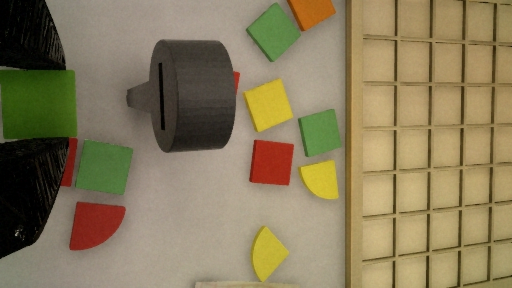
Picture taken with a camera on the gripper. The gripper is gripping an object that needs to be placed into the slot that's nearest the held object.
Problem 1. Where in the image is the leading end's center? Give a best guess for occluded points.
(76, 103)
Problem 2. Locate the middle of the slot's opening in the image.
(161, 96)
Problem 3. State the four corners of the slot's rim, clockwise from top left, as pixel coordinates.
(158, 63), (162, 62), (165, 130), (161, 129)
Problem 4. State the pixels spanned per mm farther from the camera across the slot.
0.6
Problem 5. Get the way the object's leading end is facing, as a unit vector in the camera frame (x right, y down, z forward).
[0.95, -0.04, 0.29]
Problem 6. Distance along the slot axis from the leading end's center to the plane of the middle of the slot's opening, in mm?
32.4 mm
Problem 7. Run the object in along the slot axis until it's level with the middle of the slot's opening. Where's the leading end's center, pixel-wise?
(160, 101)
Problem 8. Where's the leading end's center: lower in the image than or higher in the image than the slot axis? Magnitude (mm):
lower, 1.7 mm
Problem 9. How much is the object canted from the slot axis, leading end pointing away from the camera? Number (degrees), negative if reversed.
-7
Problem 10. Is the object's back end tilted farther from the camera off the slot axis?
yes
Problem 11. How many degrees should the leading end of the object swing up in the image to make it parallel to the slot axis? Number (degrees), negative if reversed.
+1
